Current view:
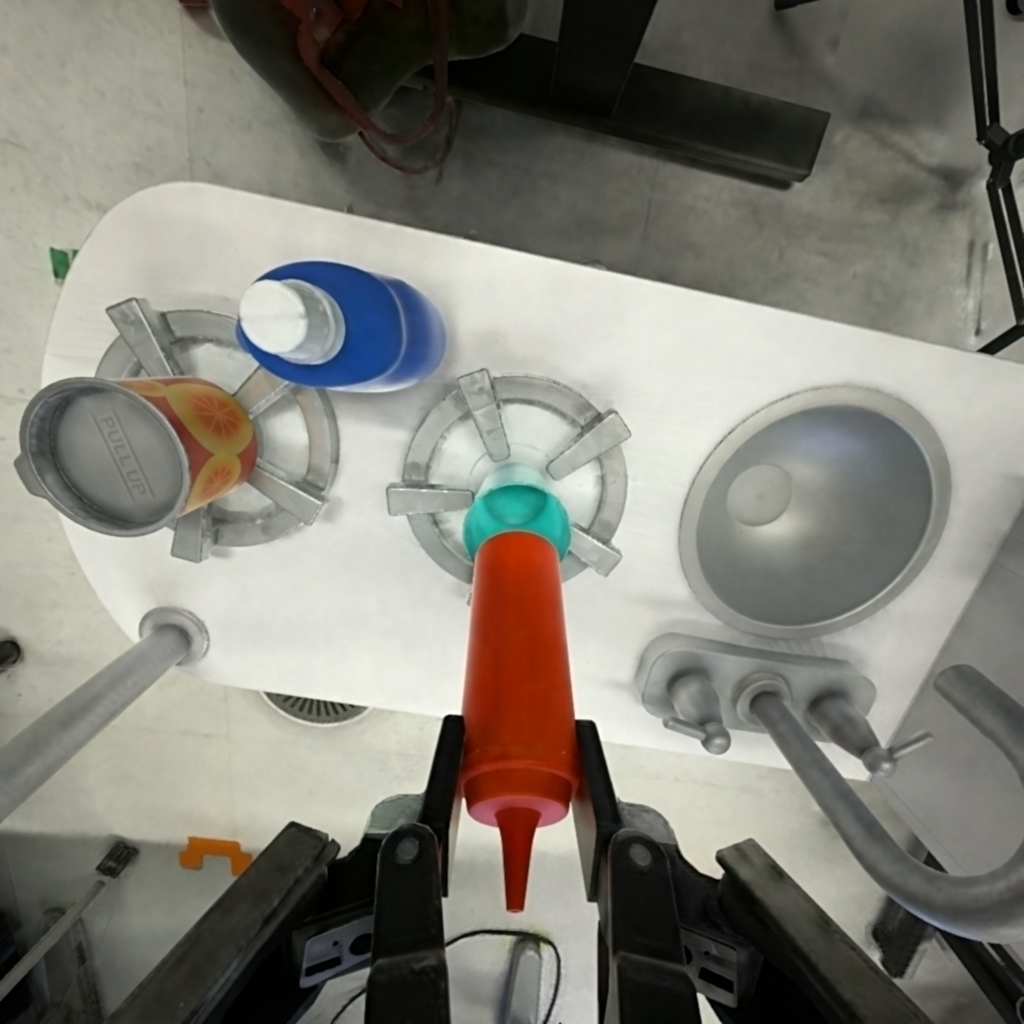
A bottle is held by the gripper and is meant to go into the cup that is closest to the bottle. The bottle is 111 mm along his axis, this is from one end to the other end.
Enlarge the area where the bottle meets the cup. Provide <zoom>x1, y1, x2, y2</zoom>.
<zoom>260, 380, 850, 970</zoom>
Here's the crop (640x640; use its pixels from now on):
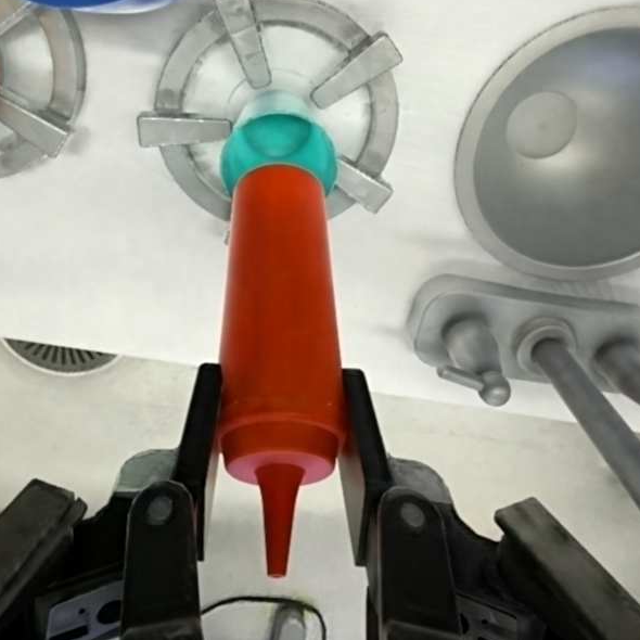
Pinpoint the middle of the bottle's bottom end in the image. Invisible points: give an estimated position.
(278, 196)
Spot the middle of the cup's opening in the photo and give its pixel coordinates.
(278, 168)
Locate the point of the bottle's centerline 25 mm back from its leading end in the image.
(279, 249)
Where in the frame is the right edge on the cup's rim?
(335, 165)
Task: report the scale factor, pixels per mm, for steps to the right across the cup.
2.5
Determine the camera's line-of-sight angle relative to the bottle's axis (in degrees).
46°
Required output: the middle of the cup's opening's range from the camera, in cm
20.0 cm
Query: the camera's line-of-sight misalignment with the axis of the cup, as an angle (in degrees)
21°
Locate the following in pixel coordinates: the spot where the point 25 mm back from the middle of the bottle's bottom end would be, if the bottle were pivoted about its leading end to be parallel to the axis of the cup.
(280, 227)
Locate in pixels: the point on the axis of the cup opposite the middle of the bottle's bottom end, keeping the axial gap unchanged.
(279, 180)
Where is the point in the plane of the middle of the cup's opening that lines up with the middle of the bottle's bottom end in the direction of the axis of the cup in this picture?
(278, 183)
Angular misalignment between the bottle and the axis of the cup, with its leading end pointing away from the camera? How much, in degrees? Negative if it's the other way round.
-22
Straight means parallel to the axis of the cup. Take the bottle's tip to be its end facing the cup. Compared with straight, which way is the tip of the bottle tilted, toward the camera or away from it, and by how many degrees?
Toward the camera, 22°
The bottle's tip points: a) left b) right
b
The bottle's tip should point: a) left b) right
a
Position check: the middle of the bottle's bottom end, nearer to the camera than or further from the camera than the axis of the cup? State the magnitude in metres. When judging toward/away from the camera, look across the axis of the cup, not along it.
further, 0.0066 m
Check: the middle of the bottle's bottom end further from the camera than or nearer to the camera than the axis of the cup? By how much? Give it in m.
further, 0.0066 m
